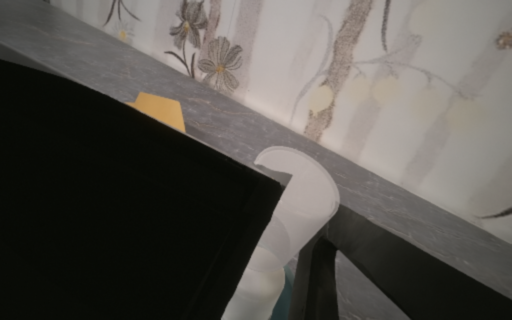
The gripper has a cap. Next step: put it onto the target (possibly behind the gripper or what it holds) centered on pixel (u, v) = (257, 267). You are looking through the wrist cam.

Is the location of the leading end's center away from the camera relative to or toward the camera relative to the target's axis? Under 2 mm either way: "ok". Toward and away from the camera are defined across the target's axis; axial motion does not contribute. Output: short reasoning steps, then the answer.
Leading end at (257, 234), target at (257, 267)
Gap along the axis ≈ 17.7 mm
Pushed straight on, it lands at (244, 268)
Its miss has a component of 6.2 px toward the camera
Scale that way ≈ 2.32 px/mm
Offset = 6.2 / 2.32 = 2.7 mm
So: Toward
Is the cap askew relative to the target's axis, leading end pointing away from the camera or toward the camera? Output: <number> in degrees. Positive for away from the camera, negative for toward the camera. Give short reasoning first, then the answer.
If it were straight, the cap would be seen about 45° from end-on
It's seen about 42° from end-on
Its top leans 45 - 42 = 3° toward the camera, so its leading end points away from the camera
So: 3
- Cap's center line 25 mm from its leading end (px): (295, 184)
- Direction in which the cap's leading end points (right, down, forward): [-0.41, 0.69, 0.59]
